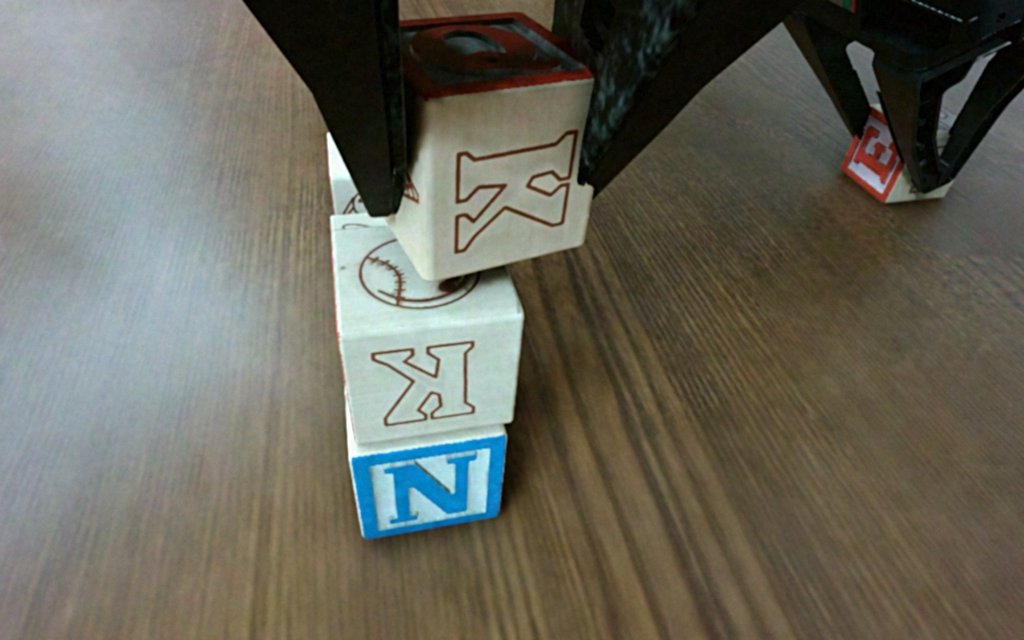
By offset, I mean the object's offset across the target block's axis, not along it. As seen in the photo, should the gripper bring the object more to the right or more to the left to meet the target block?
It should bring it more to the left.
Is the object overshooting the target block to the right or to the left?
right
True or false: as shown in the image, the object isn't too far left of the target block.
True
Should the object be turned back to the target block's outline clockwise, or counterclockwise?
clockwise
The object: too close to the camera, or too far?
Too far
